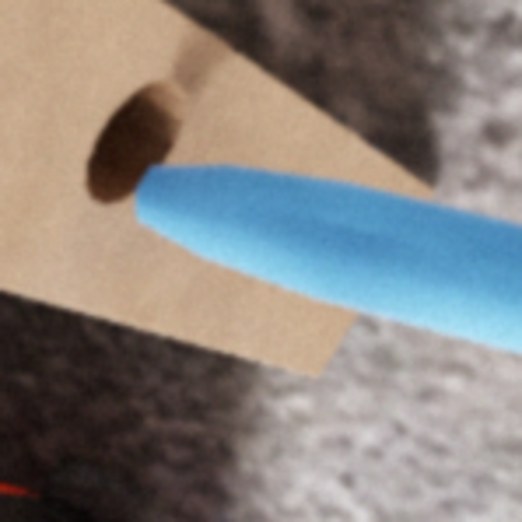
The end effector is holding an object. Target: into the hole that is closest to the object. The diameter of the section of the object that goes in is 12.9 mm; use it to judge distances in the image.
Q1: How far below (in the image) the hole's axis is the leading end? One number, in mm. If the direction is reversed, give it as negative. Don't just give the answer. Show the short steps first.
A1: Leading end at [135, 190], hole at [137, 141]
Gap along the axis ≈ 1.7 mm
Pushed straight in, it lands at [121, 182]
Its miss has a component of 43.0 px toward the bottom of the picture
Scale that way ≈ 9.98 px/mm
Offset = 43.0 / 9.98 = 4.3 mm
So: 4.3
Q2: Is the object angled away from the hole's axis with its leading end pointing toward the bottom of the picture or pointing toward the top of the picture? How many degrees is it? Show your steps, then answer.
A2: Leading end at [135, 190]
30 mm back along its center line: [427, 265]
If it were straight, that would be at [380, 339]
The difference has a component of 88.4 px toward the top of the picture
At about 9.91 px/mm, that's 88.4 / 9.91 = 8.9 mm
Its rear end leans asin(8.9 / 30) = 17° that way, so its leading end points toward the bottom of the picture
So: down, 17°
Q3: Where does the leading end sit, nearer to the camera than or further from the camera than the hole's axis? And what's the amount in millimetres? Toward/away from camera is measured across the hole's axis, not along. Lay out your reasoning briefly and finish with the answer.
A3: Leading end at [135, 190], hole at [137, 141]
Gap along the axis ≈ 1.7 mm
Pushed straight in, it lands at [121, 182]
Its miss has a component of 10.1 px further from the camera
Scale that way ≈ 4.78 px/mm
Offset = 10.1 / 4.78 = 2.1 mm
So: further, 2.1 mm
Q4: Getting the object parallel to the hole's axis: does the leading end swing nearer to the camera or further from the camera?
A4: further
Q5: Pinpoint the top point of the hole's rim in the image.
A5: [178, 81]
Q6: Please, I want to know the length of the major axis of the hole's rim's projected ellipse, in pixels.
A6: 143 px
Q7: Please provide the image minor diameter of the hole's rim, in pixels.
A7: 69 px
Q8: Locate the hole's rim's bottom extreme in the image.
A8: [96, 202]
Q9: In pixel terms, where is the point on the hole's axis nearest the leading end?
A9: [151, 150]
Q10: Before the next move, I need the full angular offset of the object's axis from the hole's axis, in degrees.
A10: 20°
